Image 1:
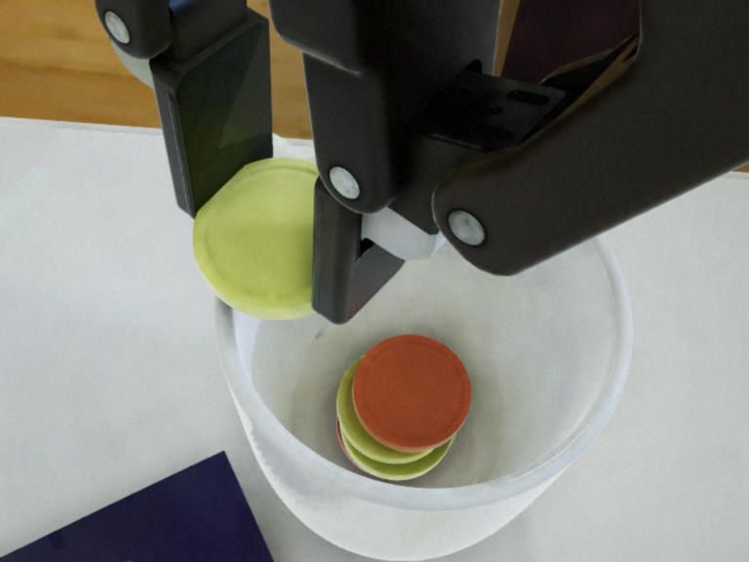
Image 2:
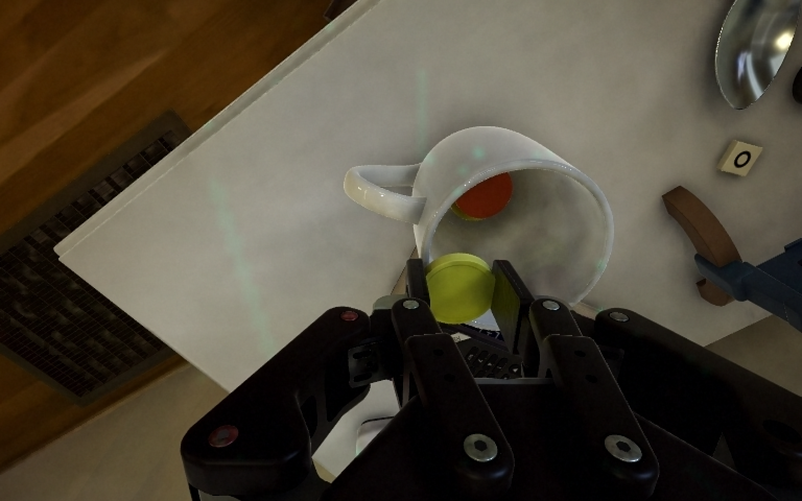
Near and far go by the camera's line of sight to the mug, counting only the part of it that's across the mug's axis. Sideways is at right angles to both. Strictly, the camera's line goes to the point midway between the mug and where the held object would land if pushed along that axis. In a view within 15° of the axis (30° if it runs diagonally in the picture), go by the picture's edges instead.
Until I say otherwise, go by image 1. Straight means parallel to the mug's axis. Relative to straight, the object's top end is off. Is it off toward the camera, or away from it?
toward
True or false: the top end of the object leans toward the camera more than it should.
True
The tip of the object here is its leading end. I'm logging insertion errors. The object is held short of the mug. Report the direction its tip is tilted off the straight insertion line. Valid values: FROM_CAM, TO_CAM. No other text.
FROM_CAM
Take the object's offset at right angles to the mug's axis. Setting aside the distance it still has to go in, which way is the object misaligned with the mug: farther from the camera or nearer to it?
Farther
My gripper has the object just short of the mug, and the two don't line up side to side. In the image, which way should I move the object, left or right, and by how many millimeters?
Right, 28.1 mm
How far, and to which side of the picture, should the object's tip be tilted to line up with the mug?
3° to the left
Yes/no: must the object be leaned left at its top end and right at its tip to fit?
no
